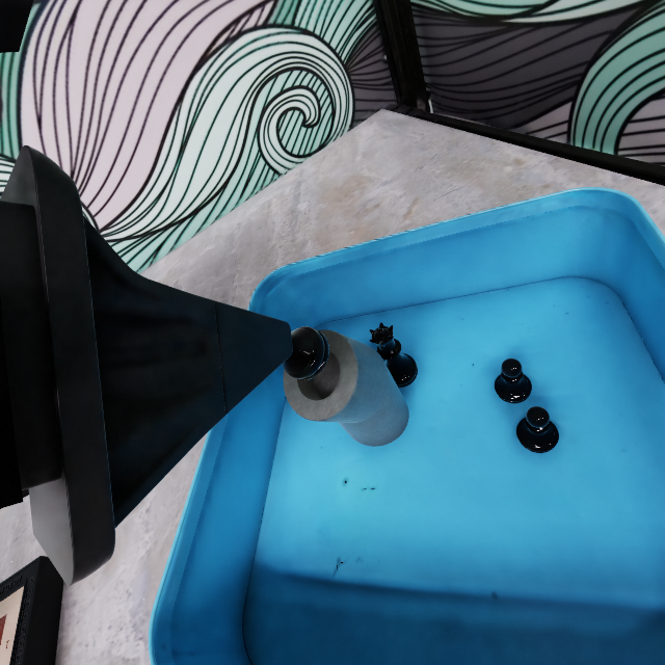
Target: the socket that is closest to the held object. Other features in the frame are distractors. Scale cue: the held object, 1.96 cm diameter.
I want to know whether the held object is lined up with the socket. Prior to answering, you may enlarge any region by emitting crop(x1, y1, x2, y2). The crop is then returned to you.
crop(250, 280, 410, 440)
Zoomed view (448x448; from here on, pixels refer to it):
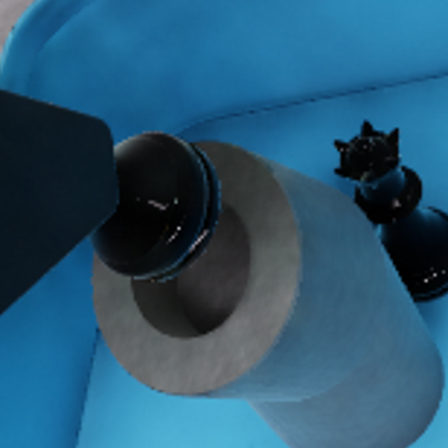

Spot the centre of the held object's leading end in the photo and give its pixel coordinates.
(168, 211)

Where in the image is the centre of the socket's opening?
(188, 264)

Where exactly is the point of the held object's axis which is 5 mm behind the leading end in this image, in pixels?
(142, 203)

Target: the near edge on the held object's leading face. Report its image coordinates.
(219, 223)

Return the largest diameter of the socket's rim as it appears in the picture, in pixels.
148 px

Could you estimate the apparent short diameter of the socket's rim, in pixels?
118 px

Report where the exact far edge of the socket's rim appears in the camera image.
(133, 248)

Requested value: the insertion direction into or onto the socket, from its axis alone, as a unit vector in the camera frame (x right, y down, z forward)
[0.54, 0.23, 0.81]

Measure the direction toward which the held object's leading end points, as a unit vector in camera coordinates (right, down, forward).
[0.65, 0.25, 0.72]

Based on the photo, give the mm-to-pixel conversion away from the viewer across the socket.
5.6

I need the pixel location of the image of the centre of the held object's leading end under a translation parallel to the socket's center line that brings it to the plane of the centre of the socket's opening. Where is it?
(212, 224)

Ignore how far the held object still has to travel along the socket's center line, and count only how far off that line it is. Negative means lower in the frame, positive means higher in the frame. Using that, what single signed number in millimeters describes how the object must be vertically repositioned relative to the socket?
-6 mm

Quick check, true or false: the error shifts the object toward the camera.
True

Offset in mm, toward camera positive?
2 mm

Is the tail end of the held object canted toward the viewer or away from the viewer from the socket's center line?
Away

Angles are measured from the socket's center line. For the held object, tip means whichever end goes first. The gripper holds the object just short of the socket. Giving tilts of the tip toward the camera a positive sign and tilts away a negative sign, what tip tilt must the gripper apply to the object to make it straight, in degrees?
-8°

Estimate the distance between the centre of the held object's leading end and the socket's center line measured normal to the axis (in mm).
7 mm
